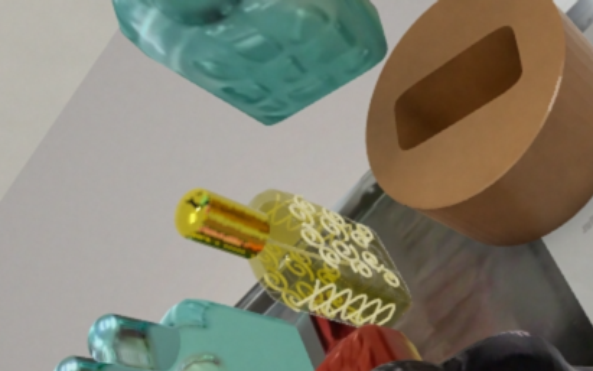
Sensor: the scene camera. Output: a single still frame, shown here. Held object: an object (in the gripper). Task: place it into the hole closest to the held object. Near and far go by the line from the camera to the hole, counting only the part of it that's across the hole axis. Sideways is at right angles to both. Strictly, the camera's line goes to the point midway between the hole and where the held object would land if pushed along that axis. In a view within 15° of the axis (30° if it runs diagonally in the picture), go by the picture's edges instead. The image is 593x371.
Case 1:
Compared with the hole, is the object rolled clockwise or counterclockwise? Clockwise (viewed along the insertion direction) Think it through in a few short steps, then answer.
Across its leading end, its midline runs from (261, 104) to (384, 30)
Matched to the hole, that would run from (260, 100) to (385, 34)
So it's rolled about 4° counterclockwise
Answer: counterclockwise

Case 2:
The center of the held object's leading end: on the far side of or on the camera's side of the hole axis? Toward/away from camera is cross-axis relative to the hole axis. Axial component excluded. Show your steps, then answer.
Leading end at (320, 68), hole at (453, 90)
Gap along the axis ≈ 43.9 mm
Pushed straight in, it lands at (396, 117)
Its miss has a component of 32.7 px away from the camera
Scale that way ≈ 1.54 px/mm
Offset = 32.7 / 1.54 = 21.2 mm
Answer: far side

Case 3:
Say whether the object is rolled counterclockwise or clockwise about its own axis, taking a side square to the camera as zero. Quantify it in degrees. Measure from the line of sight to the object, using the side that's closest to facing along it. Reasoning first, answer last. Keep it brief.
Across its leading end, its midline runs from (261, 104) to (384, 30)
Square to the camera, that would run from (276, 131) to (366, 3)
So it's rolled about 31° clockwise
Answer: clockwise, 31 deg

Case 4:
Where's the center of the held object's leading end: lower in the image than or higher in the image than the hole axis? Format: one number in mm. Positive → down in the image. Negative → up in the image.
+22.6

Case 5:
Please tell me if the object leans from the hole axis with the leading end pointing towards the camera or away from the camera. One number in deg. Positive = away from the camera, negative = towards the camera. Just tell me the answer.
+13
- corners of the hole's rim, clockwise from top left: (392, 98), (511, 18), (525, 80), (399, 156)
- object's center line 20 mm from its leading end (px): (286, 42)
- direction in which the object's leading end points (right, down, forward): [0.44, 0.18, 0.88]
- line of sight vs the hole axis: 49 deg
